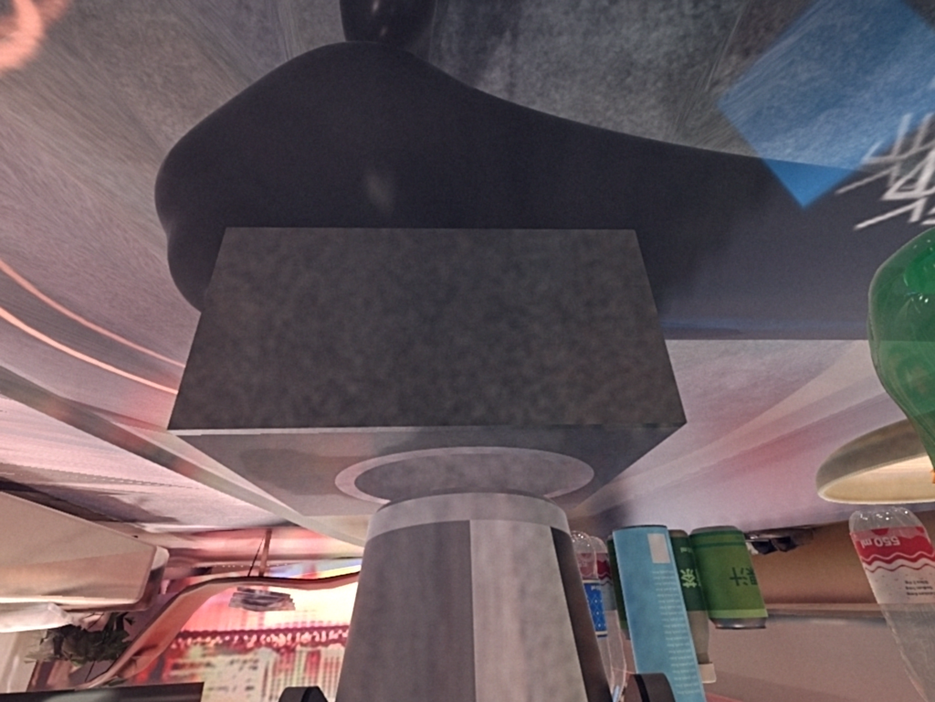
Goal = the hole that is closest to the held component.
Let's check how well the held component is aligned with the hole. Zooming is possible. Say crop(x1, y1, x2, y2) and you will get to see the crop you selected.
crop(320, 332, 690, 702)
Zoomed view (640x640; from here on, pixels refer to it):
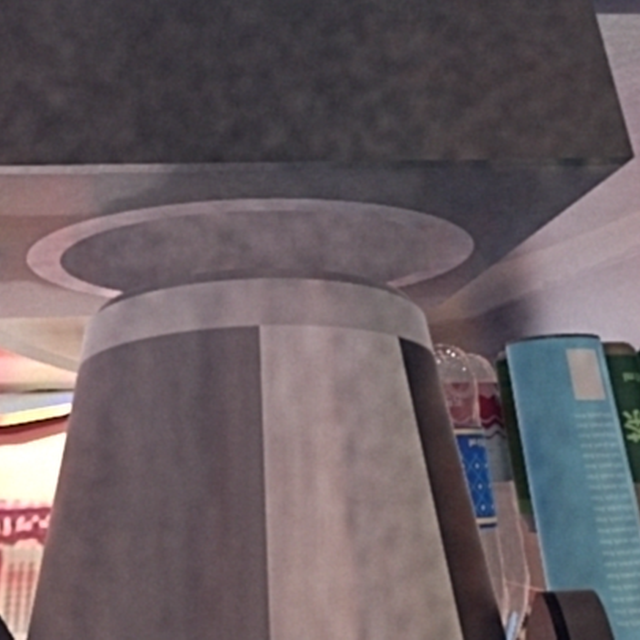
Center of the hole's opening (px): (251, 264)
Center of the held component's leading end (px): (255, 320)
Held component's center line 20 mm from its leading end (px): (259, 465)
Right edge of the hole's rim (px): (437, 258)
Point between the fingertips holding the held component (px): (267, 622)
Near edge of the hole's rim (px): (249, 210)
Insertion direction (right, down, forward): [-0.03, -0.88, 0.48]
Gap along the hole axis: 8.4 mm
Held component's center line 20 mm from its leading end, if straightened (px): (259, 466)
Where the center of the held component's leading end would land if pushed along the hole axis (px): (253, 265)
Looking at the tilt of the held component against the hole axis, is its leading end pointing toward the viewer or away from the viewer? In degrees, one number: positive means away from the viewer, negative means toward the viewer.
6
